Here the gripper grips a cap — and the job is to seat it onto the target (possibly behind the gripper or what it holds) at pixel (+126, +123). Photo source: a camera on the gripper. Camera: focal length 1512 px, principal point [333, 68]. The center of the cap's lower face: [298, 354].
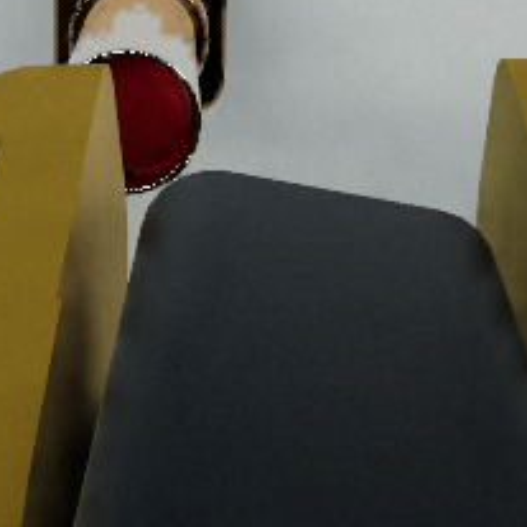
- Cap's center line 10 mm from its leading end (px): [303, 482]
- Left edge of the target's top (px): [48, 124]
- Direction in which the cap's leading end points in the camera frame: [-0.04, -0.27, 0.96]

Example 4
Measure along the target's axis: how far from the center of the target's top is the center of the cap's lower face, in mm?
Can't tell exactly from nearly end-on: about 23 to 34 mm. A look from the side would help.
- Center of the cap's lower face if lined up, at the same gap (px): [101, 281]
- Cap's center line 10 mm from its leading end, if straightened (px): [321, 455]
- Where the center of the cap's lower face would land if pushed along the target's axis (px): [258, 174]

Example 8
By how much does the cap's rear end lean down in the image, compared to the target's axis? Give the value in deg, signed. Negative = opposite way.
6

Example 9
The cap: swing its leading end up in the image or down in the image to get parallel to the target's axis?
Down

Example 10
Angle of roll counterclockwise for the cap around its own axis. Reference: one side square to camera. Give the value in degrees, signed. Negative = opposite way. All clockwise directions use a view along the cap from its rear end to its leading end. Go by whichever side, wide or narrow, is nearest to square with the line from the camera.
-13

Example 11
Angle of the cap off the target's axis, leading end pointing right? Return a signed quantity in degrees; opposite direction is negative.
4

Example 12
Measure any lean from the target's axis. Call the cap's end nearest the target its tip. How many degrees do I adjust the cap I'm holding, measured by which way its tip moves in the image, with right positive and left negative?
-4°

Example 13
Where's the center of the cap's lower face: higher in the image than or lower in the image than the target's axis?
Lower

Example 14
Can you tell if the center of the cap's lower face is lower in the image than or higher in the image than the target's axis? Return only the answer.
Lower

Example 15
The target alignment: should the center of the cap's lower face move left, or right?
Left

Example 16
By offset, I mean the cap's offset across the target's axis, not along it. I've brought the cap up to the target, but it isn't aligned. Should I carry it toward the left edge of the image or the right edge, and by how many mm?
The left edge, 8 mm
